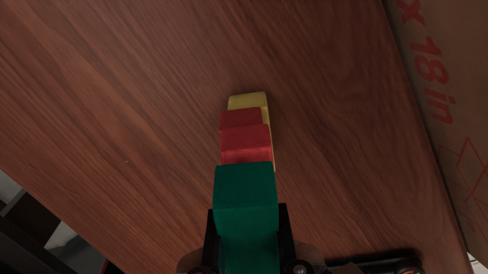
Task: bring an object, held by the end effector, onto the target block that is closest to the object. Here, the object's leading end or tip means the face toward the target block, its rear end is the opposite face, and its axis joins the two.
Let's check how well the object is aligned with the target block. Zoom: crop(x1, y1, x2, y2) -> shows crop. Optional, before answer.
crop(180, 104, 350, 274)
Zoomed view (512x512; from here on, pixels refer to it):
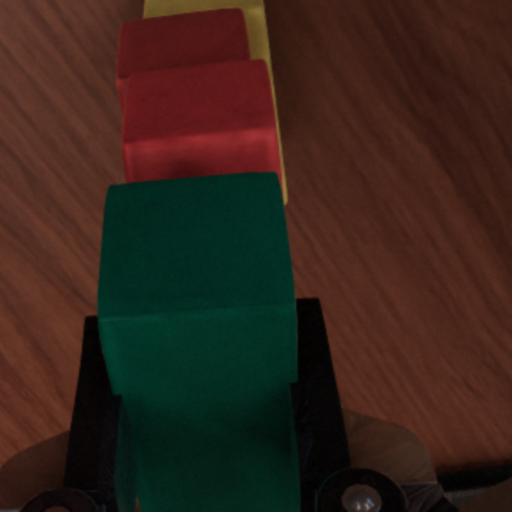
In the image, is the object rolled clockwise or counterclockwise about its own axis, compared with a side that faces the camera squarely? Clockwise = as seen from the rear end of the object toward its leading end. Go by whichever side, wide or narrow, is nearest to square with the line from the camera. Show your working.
Across its leading end, its midline runs from (128, 299) to (283, 286)
Square to the camera, that would run from (127, 296) to (283, 289)
So it's rolled about 3° counterclockwise
Answer: Counterclockwise
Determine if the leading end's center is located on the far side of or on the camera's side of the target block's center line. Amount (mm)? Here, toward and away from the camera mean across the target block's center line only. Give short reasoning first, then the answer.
Leading end at (205, 293), target block at (214, 265)
Gap along the axis ≈ 10.2 mm
Pushed straight on, it lands at (204, 257)
Its miss has a component of 8.2 px towards the camera
Scale that way ≈ 4.01 px/mm
Offset = 8.2 / 4.01 = 2.0 mm
Answer: 2.0 mm to the camera's side
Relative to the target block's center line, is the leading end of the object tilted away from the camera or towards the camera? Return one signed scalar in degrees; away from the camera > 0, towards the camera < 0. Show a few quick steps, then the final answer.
Leading end at (205, 293)
20 mm back along its center line: (210, 385)
If it were straight, that would be at (207, 373)
The difference has a component of 12.6 px away from the camera
At about 4.3 px/mm, that's 12.6 / 4.3 = 2.9 mm
Its rear end leans asin(2.9 / 20) = 8° that way, so its leading end points towards the camera
Answer: -8
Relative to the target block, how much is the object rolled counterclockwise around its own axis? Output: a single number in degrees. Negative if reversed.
-1
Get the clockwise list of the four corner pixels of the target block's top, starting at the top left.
(115, 145), (280, 129), (299, 368), (158, 380)
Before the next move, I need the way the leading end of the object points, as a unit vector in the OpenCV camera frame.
[-0.03, -0.62, 0.79]
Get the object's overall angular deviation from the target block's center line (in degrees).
8
